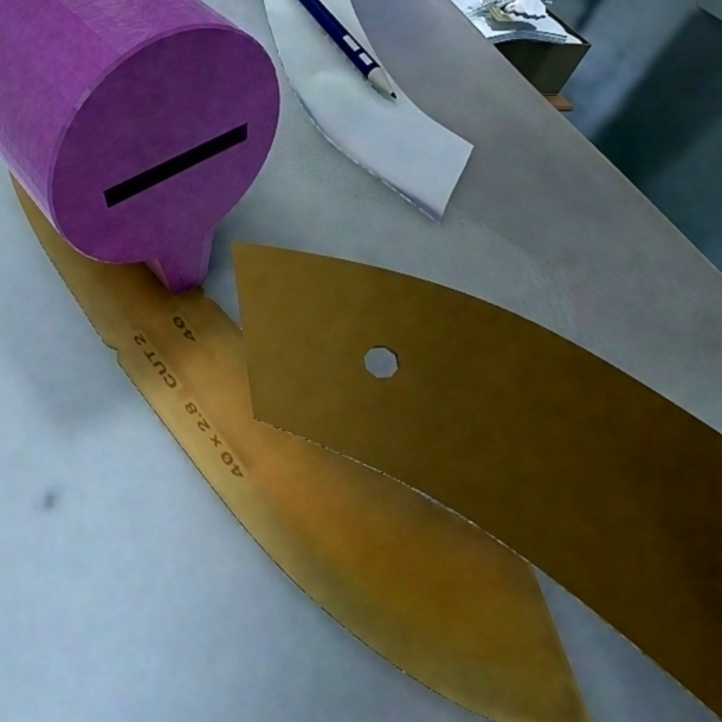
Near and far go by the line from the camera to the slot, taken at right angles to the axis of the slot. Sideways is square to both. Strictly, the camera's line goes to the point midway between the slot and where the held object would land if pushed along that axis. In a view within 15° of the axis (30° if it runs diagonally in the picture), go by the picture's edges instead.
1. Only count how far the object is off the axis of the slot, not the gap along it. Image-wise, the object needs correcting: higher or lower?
Higher

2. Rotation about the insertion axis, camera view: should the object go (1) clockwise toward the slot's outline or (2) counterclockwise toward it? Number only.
1

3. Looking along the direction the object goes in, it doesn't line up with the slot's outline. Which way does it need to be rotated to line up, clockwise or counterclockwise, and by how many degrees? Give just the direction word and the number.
clockwise 11.2

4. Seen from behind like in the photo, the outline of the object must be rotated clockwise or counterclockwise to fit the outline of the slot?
clockwise

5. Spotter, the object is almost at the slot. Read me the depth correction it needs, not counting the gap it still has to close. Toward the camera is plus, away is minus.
-4.6 mm

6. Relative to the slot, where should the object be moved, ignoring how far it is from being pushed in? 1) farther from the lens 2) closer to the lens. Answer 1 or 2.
1

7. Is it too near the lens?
Yes
